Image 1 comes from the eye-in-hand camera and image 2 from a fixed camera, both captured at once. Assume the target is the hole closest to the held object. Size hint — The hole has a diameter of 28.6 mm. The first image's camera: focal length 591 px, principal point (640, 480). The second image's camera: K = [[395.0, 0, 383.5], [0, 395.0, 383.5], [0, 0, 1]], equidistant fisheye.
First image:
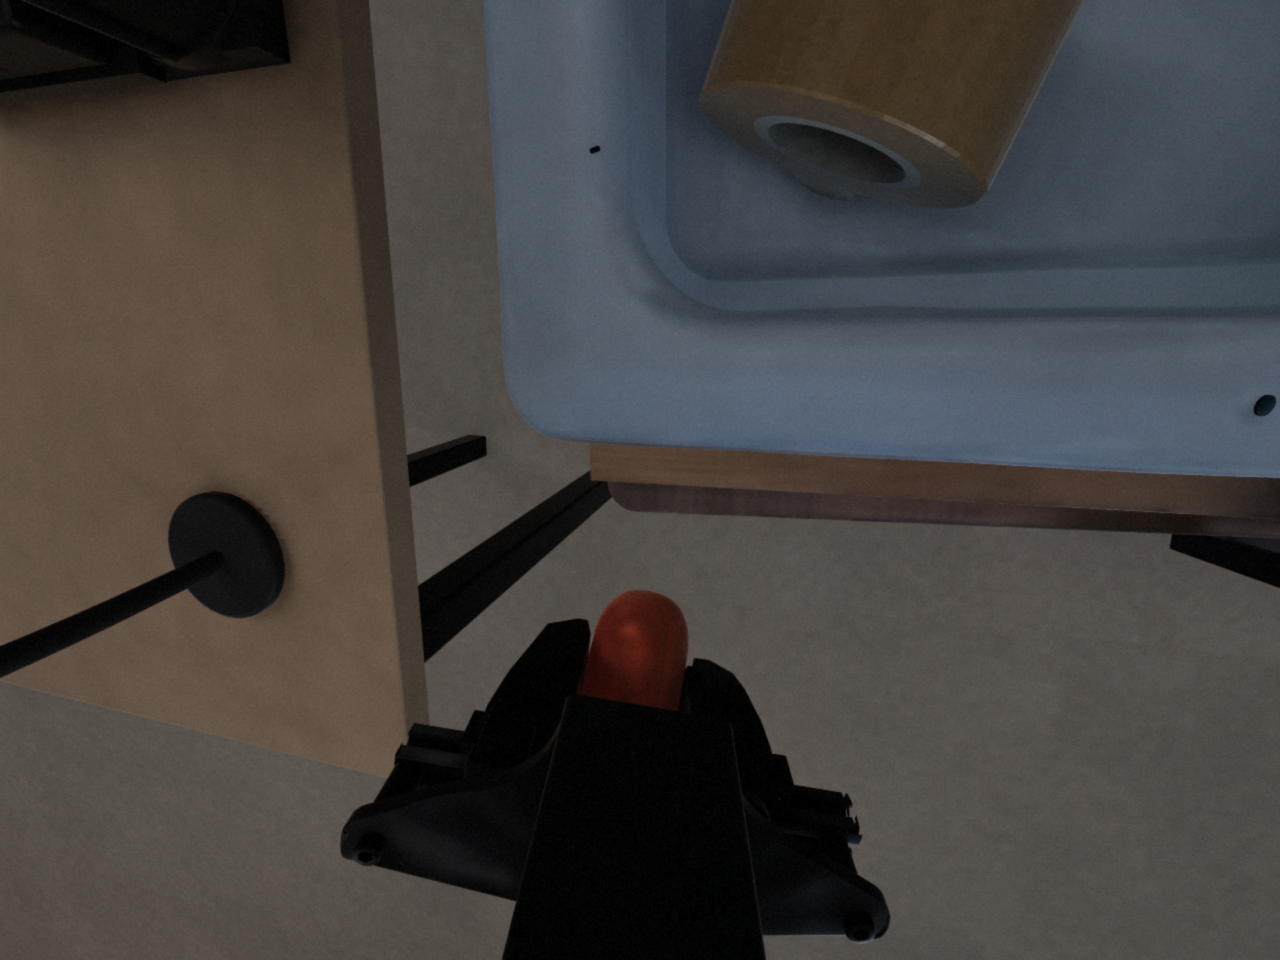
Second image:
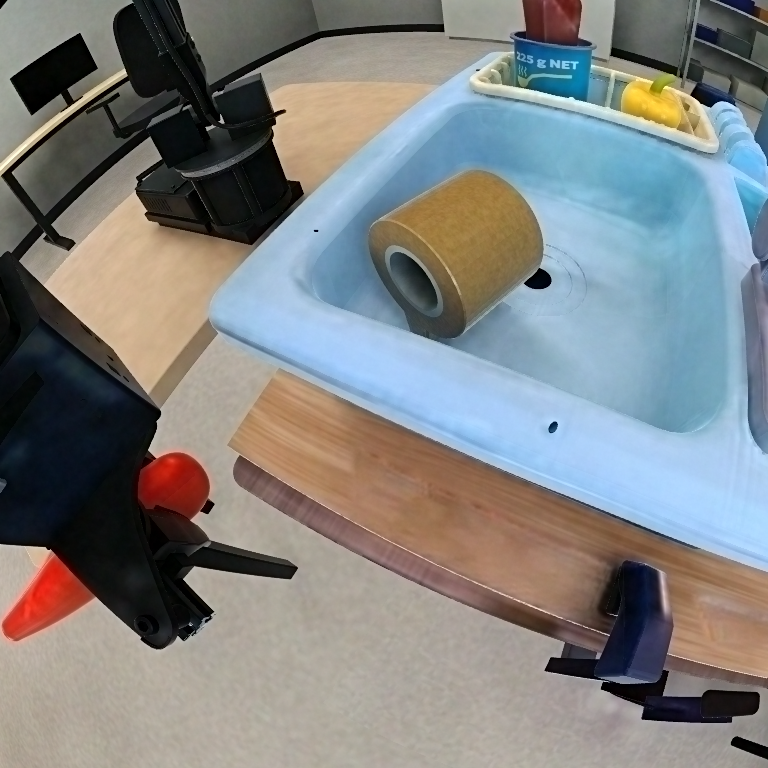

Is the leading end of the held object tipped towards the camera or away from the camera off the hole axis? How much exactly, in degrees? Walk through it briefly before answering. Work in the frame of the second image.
If it were straight, the held object would be seen about 106° from end-on
It's seen about 80° from end-on
Its tail end leans 106 - 80 = 26° towards the camera, so its leading end points away from the camera
Answer: 26 degrees away
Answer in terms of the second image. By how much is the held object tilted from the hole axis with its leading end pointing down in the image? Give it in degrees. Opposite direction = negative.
1
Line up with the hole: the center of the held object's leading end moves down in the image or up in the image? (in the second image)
Up
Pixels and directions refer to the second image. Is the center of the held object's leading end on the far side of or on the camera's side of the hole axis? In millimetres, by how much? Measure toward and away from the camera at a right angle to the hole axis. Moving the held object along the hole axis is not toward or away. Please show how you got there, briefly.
The second image: leading end at (200, 466), hole at (412, 282)
The first image: leading end at (650, 591), hole at (835, 154)
Let g be the gap along the axis, d the offset away from the second image's camera, and s the offset downward in the second image
s ≈ 5.8 mm
In the second image it looks 107.0 mm out along the axis: 0.91 g + 0.42 d - 0.01 s = 107.0
In the first image it looks -1.0 mm across the axis (right is positive): -0.54 d + 0.84 s = -1.0
Solving: g = 112.6 mm, d = 10.9 mm
Answer: 10.9 mm to the far side
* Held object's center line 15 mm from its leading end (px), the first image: (640, 644)
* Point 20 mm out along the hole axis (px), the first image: (793, 256)
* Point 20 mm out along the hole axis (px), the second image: (375, 309)
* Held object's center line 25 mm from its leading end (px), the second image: (154, 504)
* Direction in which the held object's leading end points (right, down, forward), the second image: [0.59, -0.53, 0.61]
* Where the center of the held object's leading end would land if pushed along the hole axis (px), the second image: (412, 299)
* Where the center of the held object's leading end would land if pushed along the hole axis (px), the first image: (825, 167)
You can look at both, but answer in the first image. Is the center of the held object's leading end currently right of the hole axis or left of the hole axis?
Left
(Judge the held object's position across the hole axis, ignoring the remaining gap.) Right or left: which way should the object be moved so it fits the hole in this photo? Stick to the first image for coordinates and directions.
right
